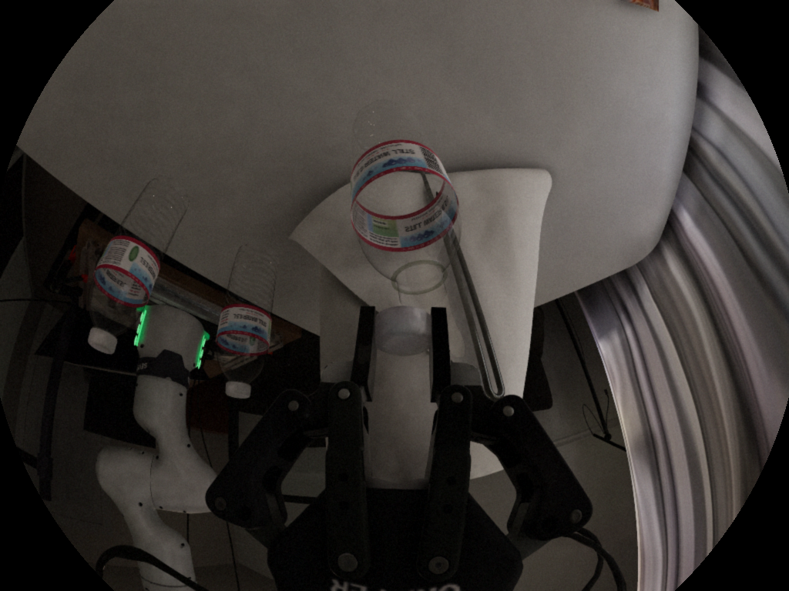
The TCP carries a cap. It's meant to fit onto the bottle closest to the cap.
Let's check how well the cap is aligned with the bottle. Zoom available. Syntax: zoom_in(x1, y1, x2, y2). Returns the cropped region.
zoom_in(320, 240, 460, 380)
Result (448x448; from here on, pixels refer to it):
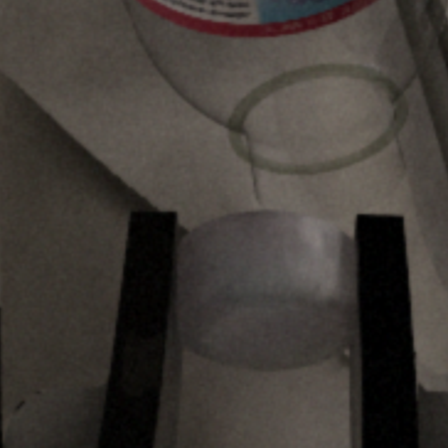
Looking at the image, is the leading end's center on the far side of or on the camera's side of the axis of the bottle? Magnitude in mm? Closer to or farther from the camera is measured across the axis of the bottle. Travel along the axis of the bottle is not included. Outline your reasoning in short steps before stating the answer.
Leading end at (267, 263), bottle at (330, 182)
Gap along the axis ≈ 7.7 mm
Pushed straight on, it lands at (260, 218)
Its miss has a component of 23.0 px away from the camera
Scale that way ≈ 3.37 px/mm
Offset = 23.0 / 3.37 = 6.8 mm
Final answer: 6.8 mm to the far side
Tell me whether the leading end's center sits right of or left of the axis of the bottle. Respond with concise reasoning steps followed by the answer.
Leading end at (267, 263), bottle at (330, 182)
Gap along the axis ≈ 7.7 mm
Pushed straight on, it lands at (260, 218)
Its miss has a component of 75.6 px left
Scale that way ≈ 6.71 px/mm
Offset = 75.6 / 6.71 = 11.3 mm
Final answer: Left
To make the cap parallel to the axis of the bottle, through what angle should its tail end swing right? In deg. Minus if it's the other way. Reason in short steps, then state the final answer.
Leading end at (267, 263)
10 mm back along its center line: (266, 322)
If it were straight, that would be at (276, 325)
The difference has a component of 9.2 px left
At about 7.0 px/mm, that's 9.2 / 7.0 = 1.3 mm
Its tail end leans asin(1.3 / 10) = 7° that way, so its leading end points right
Final answer: 7
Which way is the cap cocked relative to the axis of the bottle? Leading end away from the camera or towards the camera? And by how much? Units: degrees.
6° away
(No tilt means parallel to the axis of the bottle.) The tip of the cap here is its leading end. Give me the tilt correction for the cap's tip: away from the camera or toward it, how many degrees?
Toward the camera, 6°
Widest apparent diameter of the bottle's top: 152 px
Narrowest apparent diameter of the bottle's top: 79 px
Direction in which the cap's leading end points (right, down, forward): [0.03, -0.80, 0.61]
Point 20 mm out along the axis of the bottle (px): (355, 307)
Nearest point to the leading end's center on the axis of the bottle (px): (340, 228)
